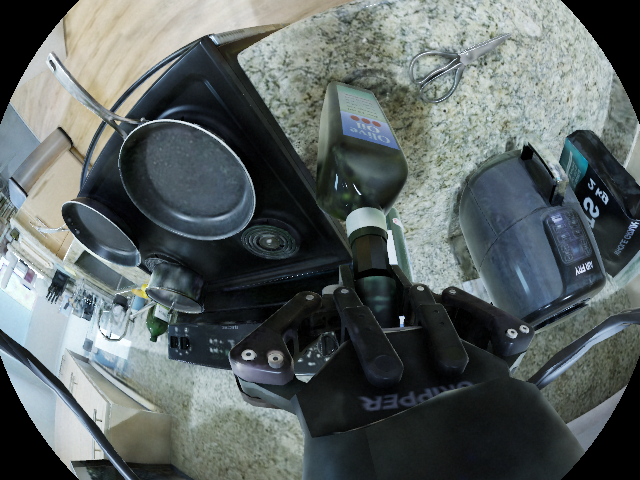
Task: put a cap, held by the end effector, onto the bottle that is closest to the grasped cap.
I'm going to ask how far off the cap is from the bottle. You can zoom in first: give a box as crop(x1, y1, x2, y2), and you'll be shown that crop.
crop(320, 240, 420, 340)
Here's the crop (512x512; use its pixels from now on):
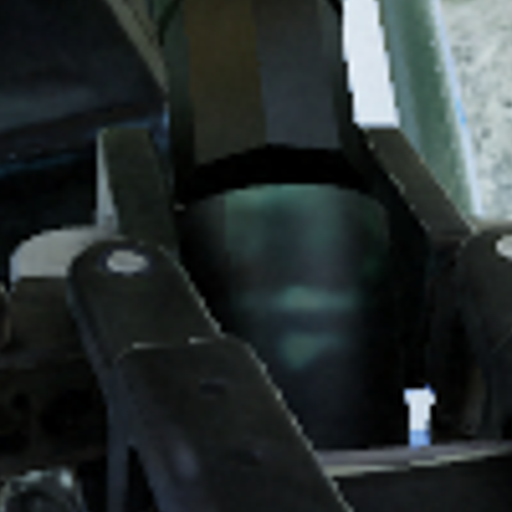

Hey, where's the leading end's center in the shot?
(269, 232)

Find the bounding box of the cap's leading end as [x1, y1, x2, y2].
[151, 183, 385, 272]

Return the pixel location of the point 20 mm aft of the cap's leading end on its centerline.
(281, 381)

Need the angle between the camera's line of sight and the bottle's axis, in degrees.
63°

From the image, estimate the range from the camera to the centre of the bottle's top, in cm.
15.9 cm

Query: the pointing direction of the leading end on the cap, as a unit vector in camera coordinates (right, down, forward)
[0.01, -0.84, 0.54]

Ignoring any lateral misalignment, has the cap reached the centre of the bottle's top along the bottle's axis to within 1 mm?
no

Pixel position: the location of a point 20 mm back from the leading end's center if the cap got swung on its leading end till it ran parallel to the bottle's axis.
(282, 378)

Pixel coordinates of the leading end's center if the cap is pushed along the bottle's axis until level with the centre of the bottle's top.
(265, 192)

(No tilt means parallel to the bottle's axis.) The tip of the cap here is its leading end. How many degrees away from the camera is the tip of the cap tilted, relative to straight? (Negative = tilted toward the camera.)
-4°

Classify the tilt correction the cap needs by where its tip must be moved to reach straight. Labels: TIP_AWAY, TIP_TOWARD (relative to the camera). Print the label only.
TIP_AWAY

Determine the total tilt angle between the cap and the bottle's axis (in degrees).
4°
